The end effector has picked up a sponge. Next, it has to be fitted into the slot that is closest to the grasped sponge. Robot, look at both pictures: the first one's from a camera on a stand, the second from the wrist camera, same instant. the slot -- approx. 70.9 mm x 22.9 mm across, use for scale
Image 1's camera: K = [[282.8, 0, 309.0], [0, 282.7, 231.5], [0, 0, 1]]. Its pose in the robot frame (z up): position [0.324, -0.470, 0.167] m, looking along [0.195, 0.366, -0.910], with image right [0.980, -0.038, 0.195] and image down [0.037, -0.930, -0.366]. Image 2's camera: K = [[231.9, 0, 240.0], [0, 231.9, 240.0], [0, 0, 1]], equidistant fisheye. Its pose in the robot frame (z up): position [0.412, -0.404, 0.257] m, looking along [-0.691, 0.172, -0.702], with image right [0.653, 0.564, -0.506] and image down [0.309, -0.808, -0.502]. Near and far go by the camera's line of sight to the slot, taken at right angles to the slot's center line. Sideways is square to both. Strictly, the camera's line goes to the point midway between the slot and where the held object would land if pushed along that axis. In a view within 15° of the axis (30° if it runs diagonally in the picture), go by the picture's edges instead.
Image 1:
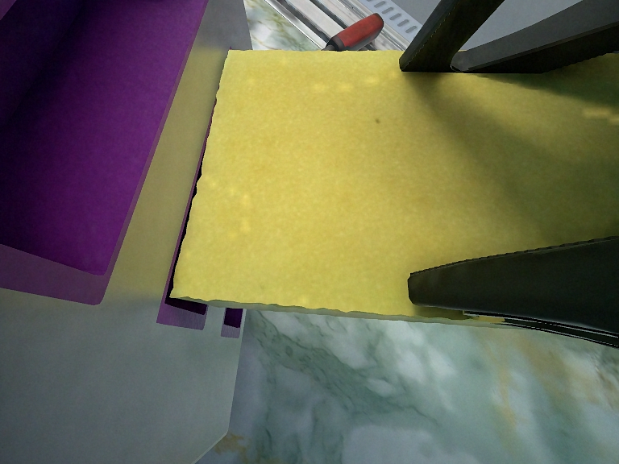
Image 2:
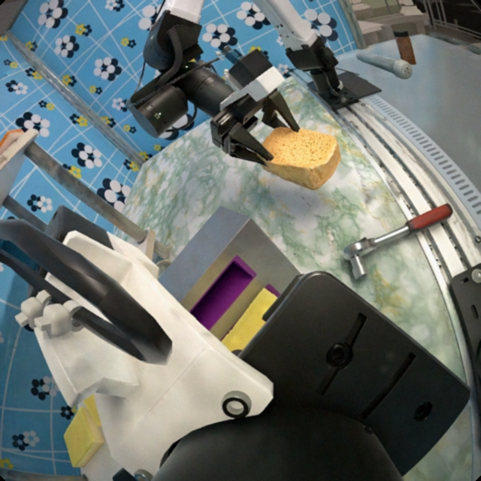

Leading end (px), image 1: [217, 174]
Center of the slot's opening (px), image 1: [217, 180]
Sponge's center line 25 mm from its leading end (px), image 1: [309, 177]
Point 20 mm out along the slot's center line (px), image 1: [289, 184]
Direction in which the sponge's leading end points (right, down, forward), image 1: [-1.00, -0.05, 0.08]
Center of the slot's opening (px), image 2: [245, 327]
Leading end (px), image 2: [244, 326]
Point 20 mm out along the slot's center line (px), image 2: [258, 342]
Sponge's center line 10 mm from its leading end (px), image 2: [250, 333]
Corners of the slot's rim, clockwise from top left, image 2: [266, 287], [280, 299], [226, 361], [208, 354]
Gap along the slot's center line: 0.7 mm
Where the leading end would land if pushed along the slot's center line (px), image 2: [244, 325]
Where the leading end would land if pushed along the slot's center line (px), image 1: [215, 174]

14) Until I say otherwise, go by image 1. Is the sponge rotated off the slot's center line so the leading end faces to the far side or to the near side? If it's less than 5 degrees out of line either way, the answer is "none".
none

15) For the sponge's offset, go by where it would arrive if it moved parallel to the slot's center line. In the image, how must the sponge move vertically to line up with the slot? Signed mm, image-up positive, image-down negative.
-1.6 mm

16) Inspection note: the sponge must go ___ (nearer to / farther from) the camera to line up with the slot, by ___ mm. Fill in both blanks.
Farther from, 1.5 mm

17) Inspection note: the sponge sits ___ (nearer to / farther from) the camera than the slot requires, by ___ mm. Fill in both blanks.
Nearer to, 1.5 mm

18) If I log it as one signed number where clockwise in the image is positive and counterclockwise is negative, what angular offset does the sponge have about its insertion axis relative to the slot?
-3°

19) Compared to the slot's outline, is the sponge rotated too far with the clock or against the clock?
against

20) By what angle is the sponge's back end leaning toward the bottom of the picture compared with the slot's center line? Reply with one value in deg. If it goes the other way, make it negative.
-1

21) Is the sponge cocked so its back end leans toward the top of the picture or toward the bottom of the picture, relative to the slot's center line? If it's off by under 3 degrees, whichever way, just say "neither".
neither

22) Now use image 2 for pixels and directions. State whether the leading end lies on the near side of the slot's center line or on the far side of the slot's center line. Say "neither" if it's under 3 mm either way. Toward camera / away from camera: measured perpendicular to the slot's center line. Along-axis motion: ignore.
neither

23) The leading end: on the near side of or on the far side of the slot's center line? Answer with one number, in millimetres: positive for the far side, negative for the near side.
-2.2

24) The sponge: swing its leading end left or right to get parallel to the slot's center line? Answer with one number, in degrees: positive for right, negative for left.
-1
